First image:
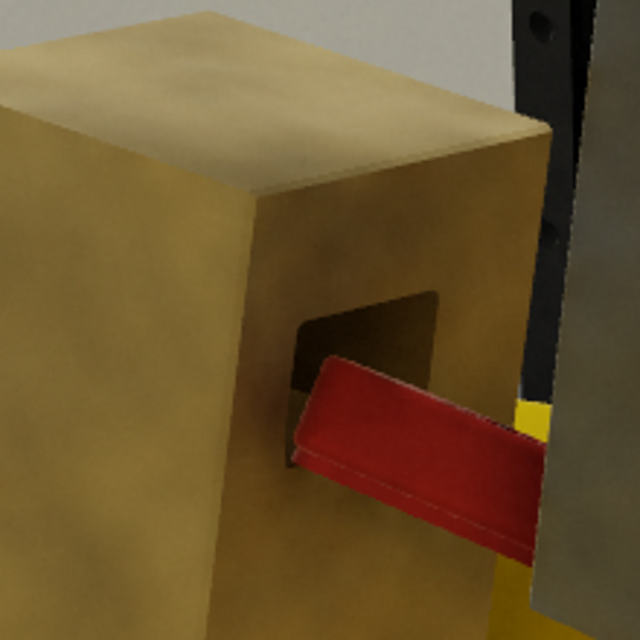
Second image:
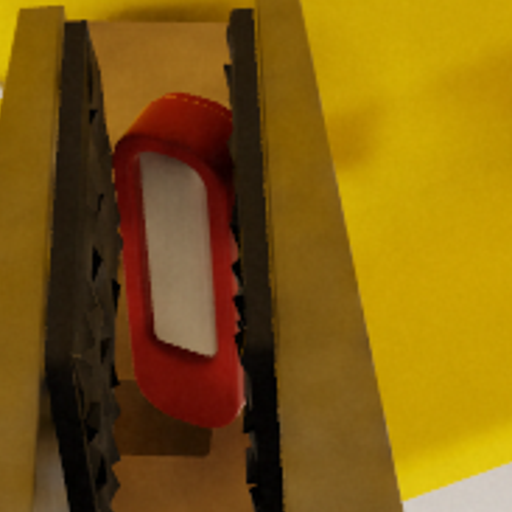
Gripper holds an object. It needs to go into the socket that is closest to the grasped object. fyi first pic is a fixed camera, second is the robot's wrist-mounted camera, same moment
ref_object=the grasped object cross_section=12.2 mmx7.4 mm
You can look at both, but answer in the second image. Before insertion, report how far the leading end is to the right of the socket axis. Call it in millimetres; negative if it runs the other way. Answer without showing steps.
6
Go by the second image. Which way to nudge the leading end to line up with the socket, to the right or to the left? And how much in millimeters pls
Left, 6 mm
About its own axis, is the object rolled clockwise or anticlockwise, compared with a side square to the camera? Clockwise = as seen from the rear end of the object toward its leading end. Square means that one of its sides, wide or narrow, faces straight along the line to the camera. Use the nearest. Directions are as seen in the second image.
Clockwise
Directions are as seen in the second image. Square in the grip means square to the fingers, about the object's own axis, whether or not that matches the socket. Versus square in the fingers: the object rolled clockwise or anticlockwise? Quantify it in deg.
Clockwise, 27 degrees
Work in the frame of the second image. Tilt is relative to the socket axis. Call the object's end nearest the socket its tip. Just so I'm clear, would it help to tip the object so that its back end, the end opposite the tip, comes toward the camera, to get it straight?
Yes
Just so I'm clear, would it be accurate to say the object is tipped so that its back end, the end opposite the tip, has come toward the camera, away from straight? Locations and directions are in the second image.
No
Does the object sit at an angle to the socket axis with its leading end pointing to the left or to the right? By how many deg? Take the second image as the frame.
0 degrees
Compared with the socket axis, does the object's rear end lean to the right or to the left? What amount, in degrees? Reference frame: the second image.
0 degrees
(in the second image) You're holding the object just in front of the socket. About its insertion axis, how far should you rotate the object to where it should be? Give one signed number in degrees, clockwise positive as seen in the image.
-22°
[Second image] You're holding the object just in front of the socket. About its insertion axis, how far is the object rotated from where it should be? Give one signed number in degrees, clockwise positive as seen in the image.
+22°
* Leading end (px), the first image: (326, 412)
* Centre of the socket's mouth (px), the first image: (361, 378)
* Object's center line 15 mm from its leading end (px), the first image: (504, 489)
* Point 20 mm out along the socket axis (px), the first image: (598, 464)
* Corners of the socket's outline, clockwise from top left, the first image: (298, 322), (441, 287), (422, 432), (280, 471)
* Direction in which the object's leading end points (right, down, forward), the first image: [-0.81, -0.35, 0.48]
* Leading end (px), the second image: (202, 401)
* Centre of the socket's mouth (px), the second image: (143, 417)
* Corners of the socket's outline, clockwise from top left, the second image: (78, 378), (216, 382), (209, 457), (67, 453)
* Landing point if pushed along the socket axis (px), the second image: (203, 415)
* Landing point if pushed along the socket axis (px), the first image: (298, 401)
